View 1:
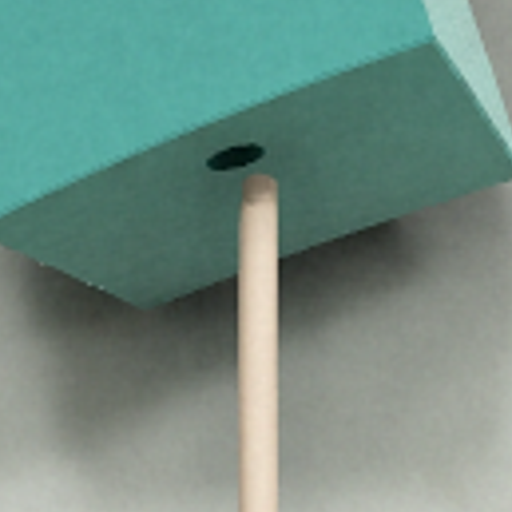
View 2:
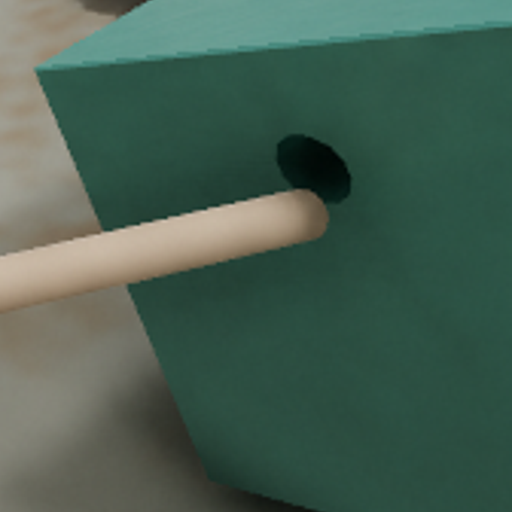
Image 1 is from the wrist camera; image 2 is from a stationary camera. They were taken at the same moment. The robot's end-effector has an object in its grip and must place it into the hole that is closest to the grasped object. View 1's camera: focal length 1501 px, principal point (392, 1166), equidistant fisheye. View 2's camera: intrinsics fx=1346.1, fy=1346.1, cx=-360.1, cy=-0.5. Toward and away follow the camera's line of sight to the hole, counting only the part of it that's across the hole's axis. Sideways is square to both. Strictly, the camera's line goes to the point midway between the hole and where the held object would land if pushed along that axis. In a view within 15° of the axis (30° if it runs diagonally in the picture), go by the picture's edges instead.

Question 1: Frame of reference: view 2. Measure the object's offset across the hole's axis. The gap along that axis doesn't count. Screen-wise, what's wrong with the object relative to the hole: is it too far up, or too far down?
It's too far down on the screen.
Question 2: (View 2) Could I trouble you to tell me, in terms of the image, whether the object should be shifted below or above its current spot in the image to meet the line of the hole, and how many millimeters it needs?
Above, 2.8 mm
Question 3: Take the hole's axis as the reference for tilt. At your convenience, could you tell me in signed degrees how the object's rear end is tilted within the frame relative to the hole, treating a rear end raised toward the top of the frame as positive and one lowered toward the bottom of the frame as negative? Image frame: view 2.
+17°
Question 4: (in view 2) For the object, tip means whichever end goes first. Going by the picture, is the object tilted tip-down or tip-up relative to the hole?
tip-down
